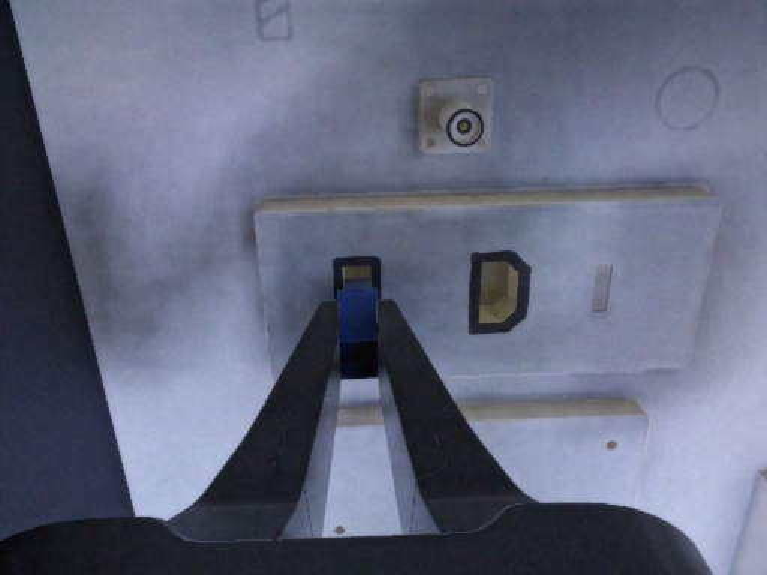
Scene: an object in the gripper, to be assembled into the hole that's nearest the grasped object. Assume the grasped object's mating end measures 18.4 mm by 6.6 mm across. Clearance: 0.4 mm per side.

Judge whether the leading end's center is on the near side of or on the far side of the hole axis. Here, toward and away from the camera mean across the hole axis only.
Far side
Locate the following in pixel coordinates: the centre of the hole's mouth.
[358, 300]
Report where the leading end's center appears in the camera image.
[358, 309]
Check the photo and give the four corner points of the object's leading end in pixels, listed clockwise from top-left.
[344, 278], [369, 277], [372, 339], [348, 340]
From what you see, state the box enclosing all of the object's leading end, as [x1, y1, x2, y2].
[344, 277, 372, 340]
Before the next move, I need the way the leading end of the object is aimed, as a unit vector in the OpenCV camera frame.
[-0.05, -0.42, 0.91]
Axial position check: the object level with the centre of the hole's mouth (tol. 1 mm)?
Yes
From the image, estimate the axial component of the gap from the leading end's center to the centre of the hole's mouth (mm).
0.1
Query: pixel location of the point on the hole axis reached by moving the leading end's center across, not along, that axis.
[358, 300]
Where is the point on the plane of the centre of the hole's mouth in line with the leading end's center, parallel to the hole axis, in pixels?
[358, 309]
